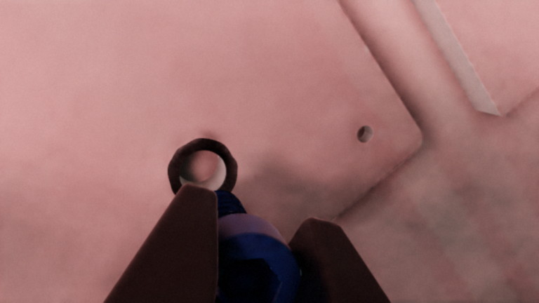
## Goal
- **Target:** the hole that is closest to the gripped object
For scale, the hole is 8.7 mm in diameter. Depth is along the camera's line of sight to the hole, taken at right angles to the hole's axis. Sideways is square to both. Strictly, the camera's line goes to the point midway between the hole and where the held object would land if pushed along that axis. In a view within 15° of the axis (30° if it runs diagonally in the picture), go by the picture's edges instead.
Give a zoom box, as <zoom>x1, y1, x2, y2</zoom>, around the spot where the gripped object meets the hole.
<zoom>110, 83, 330, 303</zoom>
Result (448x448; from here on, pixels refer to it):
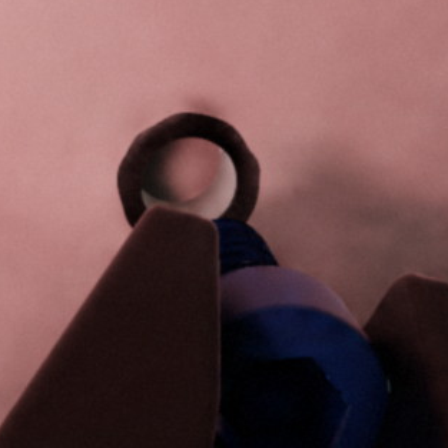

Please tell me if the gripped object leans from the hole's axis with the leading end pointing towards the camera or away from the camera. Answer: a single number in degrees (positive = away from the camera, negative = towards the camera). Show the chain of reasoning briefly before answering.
If it were straight, the gripped object would be seen about 21° from end-on
It's seen about 19° from end-on
Its tail end leans 21 - 19 = 2° towards the camera, so its leading end points away from the camera
Final answer: 2

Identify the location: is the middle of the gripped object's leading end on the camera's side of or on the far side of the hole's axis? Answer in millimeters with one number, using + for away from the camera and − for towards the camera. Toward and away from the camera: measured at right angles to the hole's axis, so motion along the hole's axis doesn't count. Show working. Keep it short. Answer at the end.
Leading end at (219, 265), hole at (189, 184)
Gap along the axis ≈ 15.5 mm
Pushed straight in, it lands at (191, 211)
Its miss has a component of 24.5 px away from the camera
Scale that way ≈ 10.47 px/mm
Offset = 24.5 / 10.47 = 2.3 mm
Final answer: 2.3

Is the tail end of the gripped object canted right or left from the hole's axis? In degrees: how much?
1° left
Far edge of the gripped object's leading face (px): (241, 308)
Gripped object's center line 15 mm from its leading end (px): (247, 333)
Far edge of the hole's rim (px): (211, 225)
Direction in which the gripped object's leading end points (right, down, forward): [-0.21, -0.19, 0.96]
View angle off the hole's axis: 17°
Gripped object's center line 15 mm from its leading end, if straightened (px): (256, 338)
